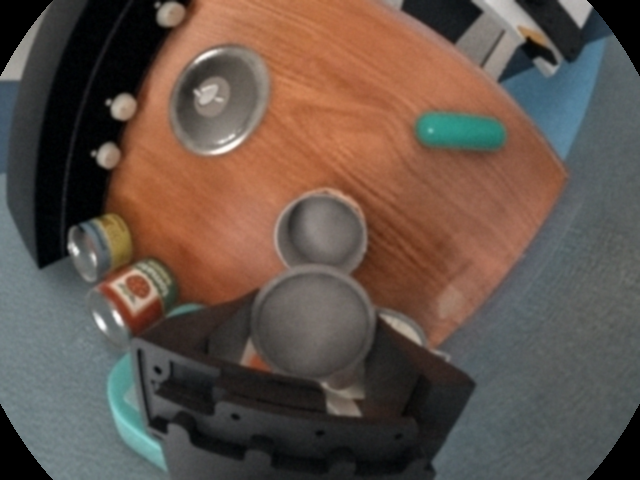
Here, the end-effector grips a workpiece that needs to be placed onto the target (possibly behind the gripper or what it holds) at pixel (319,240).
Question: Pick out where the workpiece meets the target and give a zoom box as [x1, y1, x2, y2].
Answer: [140, 100, 450, 410]
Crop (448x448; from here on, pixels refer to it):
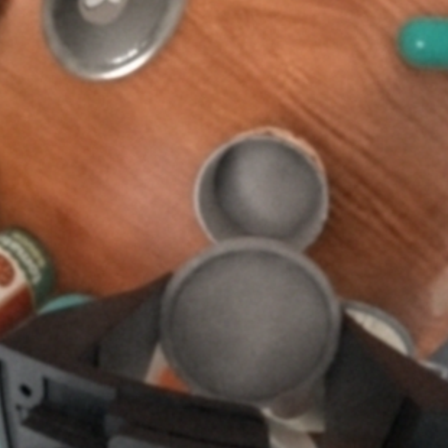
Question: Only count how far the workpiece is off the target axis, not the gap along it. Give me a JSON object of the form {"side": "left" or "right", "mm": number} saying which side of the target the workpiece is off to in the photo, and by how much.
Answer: {"side": "right", "mm": 12}
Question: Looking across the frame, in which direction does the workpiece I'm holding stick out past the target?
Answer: To the right.
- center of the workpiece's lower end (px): (249, 324)
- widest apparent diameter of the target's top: 137 px
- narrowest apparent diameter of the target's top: 129 px
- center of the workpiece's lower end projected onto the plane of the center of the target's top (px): (264, 268)
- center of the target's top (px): (259, 203)
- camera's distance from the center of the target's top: 16.3 cm
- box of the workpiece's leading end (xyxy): [161, 236, 335, 400]
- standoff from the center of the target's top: 45 mm
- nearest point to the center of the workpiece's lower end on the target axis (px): (241, 243)
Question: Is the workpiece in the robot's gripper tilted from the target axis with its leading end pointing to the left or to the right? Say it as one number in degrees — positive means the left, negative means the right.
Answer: 5
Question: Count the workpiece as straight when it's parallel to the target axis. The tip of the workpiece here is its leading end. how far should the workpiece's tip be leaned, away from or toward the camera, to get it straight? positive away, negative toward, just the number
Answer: -21°
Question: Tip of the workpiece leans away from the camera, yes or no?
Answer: Yes
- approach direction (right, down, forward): [0.13, -0.30, 0.94]
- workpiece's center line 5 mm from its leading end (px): (249, 328)
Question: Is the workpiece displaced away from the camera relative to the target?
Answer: Yes
